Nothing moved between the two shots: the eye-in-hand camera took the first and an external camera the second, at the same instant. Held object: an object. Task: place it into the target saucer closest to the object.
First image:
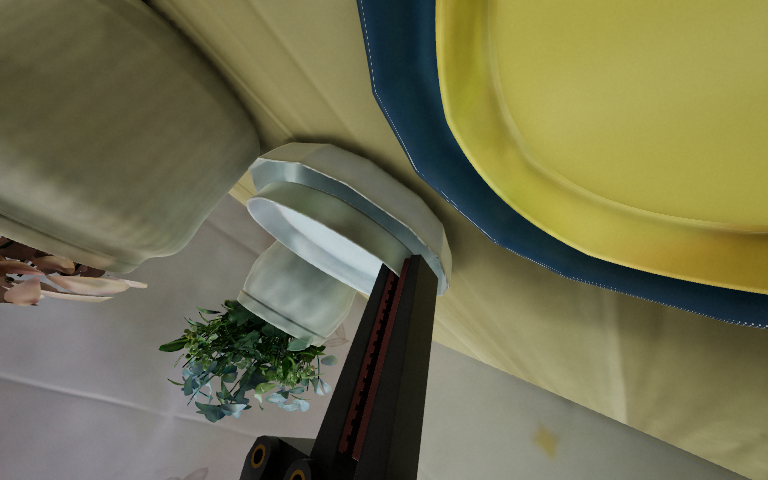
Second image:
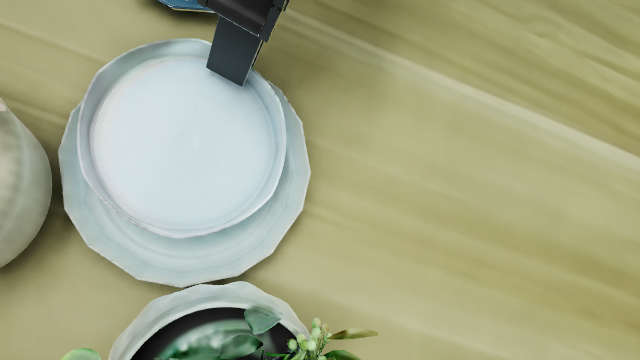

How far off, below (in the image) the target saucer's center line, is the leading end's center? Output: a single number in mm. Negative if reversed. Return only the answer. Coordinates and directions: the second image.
-11.5
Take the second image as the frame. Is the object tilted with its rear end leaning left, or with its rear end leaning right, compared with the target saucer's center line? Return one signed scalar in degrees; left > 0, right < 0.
-1.2
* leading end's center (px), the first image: [347, 239]
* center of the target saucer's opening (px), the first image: [346, 242]
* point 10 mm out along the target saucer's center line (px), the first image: [338, 255]
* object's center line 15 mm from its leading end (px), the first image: [334, 260]
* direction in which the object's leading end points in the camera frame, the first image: [0.46, -0.81, 0.35]
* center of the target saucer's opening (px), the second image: [191, 162]
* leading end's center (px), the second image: [186, 141]
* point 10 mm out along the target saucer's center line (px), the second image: [191, 159]
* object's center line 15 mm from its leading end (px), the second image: [186, 135]
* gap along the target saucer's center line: 1.6 mm
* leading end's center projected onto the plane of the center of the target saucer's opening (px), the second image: [186, 142]
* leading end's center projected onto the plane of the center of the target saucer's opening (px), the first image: [349, 237]
